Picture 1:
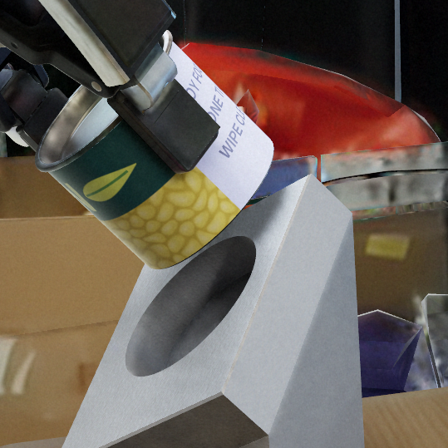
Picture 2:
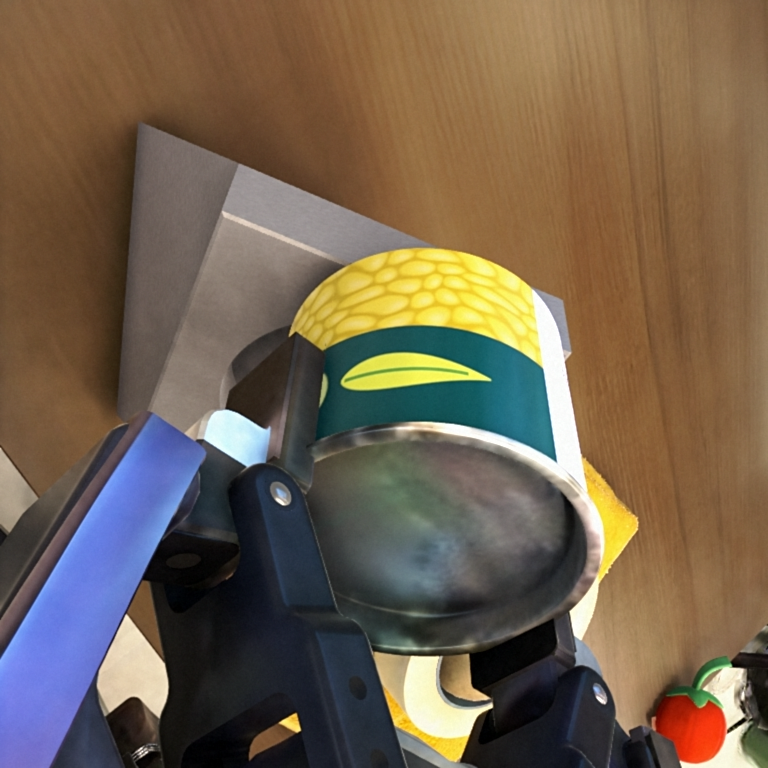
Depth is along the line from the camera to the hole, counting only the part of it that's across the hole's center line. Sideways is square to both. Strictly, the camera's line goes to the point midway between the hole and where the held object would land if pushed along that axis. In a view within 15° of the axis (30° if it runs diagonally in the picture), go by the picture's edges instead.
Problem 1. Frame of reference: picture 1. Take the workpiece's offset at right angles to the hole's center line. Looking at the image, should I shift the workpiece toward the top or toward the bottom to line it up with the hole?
Shift it toward the bottom of the image.
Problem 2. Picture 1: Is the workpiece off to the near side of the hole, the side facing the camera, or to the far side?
far
